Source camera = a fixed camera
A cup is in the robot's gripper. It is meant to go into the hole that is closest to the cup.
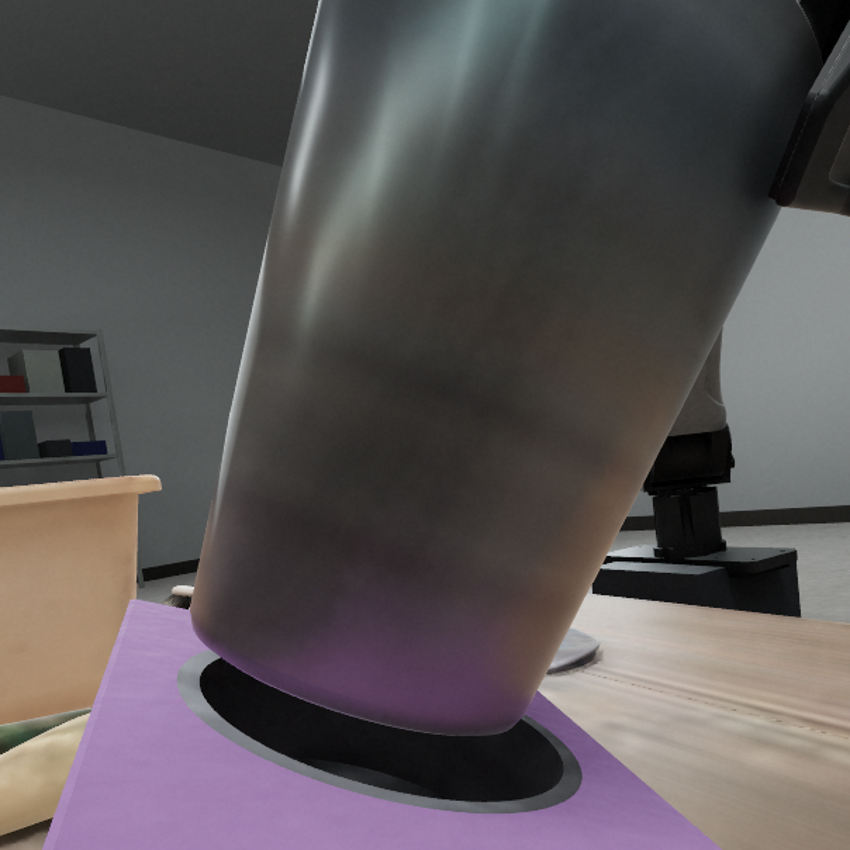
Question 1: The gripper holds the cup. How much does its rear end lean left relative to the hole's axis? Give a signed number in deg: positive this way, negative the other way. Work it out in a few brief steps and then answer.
Leading end at [360, 671]
50 mm back along its center line: [471, 361]
If it were straight, that would be at [457, 354]
The difference has a component of 15.0 px right
At about 6.72 px/mm, that's 15.0 / 6.72 = 2.2 mm
Its rear end leans asin(2.2 / 50) = 3° that way, so its leading end points left
=> -3
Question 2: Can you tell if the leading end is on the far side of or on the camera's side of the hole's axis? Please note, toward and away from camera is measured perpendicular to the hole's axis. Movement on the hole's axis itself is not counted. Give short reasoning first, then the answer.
Leading end at [360, 671], hole at [390, 713]
Gap along the axis ≈ 6.3 mm
Pushed straight in, it lands at [347, 711]
Its miss has a component of 9.1 px towards the camera
Scale that way ≈ 2.07 px/mm
Offset = 9.1 / 2.07 = 4.4 mm
=> camera's side
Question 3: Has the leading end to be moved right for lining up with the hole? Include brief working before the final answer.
Leading end at [360, 671], hole at [390, 713]
Gap along the axis ≈ 6.3 mm
Pushed straight in, it lands at [347, 711]
Its miss has a component of 41.5 px left
Scale that way ≈ 6.51 px/mm
Offset = 41.5 / 6.51 = 6.4 mm
=> yes
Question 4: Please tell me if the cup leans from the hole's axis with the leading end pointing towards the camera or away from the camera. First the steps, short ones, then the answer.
Leading end at [360, 671]
50 mm back along its center line: [471, 361]
If it were straight, that would be at [457, 354]
The difference has a component of 1.7 px away from the camera
At about 1.04 px/mm, that's 1.7 / 1.04 = 1.6 mm
Its rear end leans asin(1.6 / 50) = 2° that way, so its leading end points towards the camera
=> towards
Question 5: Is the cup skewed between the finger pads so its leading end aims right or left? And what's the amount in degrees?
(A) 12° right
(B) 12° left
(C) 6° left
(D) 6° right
D
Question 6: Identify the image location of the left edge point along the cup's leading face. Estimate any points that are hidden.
[196, 619]
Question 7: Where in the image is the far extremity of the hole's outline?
[400, 667]
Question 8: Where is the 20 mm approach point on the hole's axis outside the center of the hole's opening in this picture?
[427, 593]
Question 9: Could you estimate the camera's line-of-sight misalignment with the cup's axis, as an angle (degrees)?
76°
